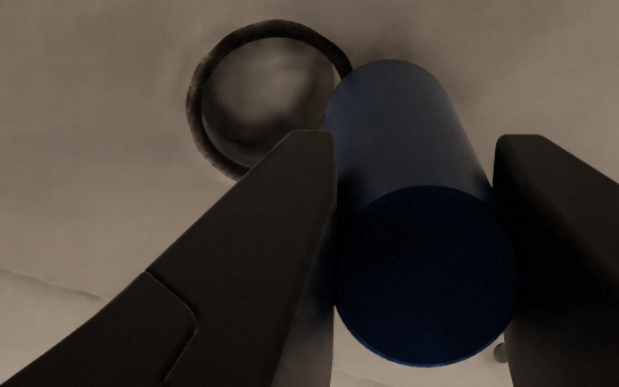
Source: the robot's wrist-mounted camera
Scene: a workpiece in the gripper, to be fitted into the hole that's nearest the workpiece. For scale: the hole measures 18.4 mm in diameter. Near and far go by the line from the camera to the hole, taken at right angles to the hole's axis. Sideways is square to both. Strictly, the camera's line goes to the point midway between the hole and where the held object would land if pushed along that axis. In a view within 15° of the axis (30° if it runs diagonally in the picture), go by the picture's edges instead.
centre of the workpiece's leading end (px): [389, 121]
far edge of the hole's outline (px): [303, 165]
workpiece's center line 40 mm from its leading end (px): [417, 238]
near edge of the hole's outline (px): [242, 44]
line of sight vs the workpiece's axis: 16 degrees
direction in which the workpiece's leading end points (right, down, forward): [0.03, -0.18, 0.98]
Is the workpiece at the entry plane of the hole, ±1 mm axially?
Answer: no
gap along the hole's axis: 7 mm
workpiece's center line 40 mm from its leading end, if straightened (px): [488, 286]
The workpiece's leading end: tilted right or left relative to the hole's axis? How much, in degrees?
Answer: right, 6 degrees
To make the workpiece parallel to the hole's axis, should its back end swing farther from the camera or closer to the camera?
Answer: farther
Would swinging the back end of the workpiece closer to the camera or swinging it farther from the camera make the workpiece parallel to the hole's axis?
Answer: farther
